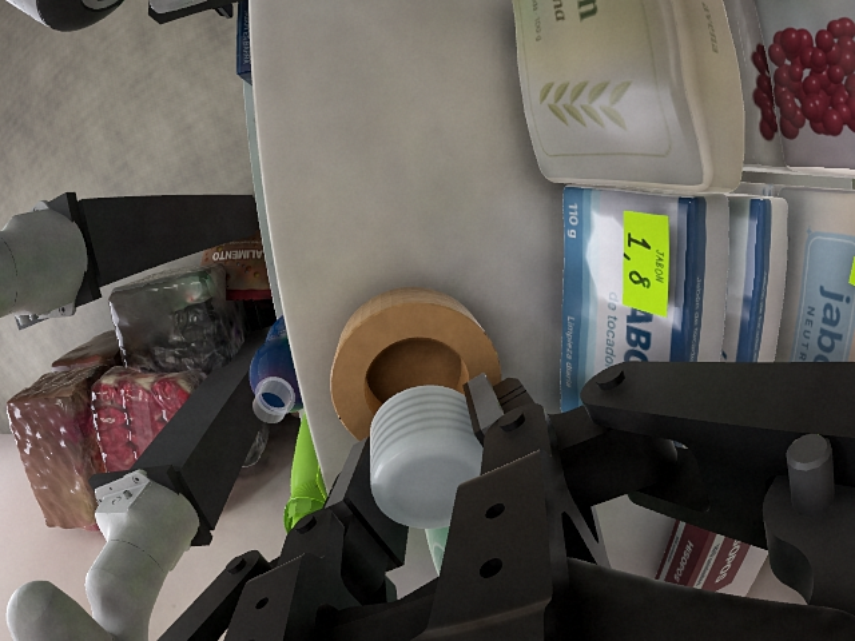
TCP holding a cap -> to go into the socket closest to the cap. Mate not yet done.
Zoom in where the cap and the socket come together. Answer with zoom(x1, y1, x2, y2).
zoom(310, 290, 550, 530)
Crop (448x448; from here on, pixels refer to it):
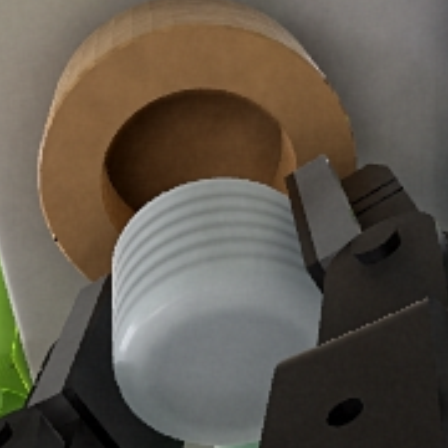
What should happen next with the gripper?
Swing the cap's tail end 5 deg to the near side, pivoting on its leading end. Shift the cap 7 mm to the near side. Then guide it straight in.
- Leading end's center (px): x=217, y=268
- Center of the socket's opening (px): x=199, y=183
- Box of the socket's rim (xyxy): [100, 88, 296, 268]
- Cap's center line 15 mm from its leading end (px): x=229, y=336
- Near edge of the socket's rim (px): x=182, y=89
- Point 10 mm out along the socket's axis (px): x=205, y=211
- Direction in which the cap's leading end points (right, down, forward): [-0.10, -0.36, 0.93]
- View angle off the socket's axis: 25 deg
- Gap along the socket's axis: 15 mm
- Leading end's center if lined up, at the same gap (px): x=208, y=226
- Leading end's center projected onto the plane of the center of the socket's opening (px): x=207, y=221
